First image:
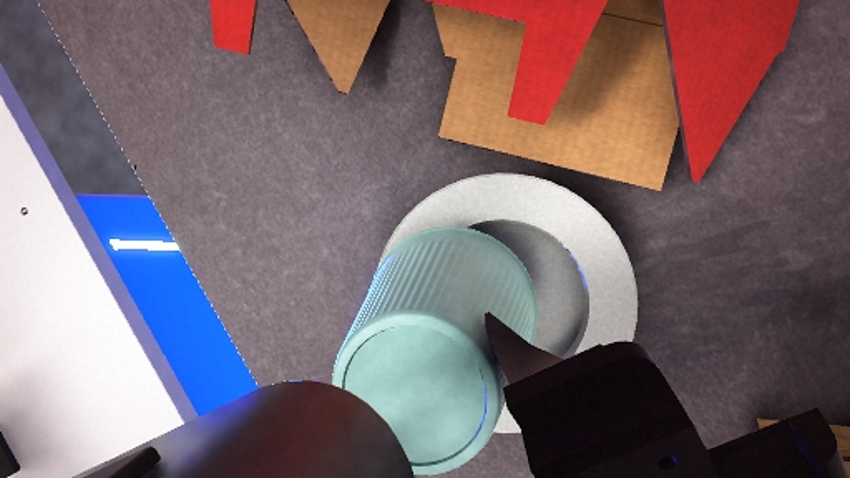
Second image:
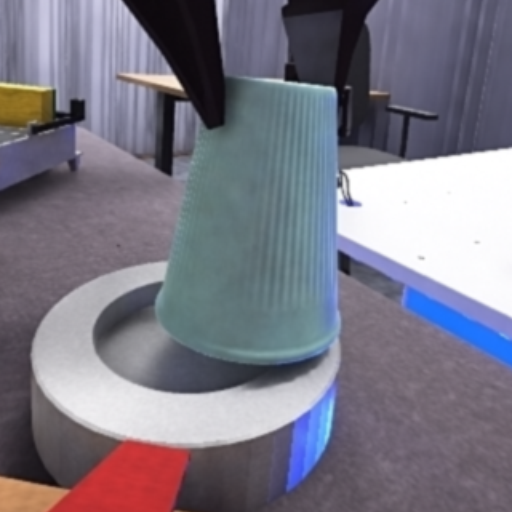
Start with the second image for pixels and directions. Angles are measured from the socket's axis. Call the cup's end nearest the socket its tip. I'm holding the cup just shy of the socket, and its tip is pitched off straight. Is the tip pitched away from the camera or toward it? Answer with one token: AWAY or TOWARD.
TOWARD
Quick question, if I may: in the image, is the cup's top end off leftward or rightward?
It is off 1.7° rightward.
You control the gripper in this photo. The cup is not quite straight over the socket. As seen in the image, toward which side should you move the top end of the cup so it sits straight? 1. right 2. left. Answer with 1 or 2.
2
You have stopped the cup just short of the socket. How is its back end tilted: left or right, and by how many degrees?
Right, 1.7°
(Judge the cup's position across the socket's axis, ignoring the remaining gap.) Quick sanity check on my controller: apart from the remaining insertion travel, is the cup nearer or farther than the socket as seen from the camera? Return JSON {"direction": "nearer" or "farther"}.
{"direction": "farther"}
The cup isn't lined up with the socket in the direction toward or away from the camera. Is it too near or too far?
Too far
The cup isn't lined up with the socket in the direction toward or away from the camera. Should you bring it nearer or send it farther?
Nearer
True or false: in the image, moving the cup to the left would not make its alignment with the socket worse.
True
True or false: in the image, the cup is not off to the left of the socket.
True
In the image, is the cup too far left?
No
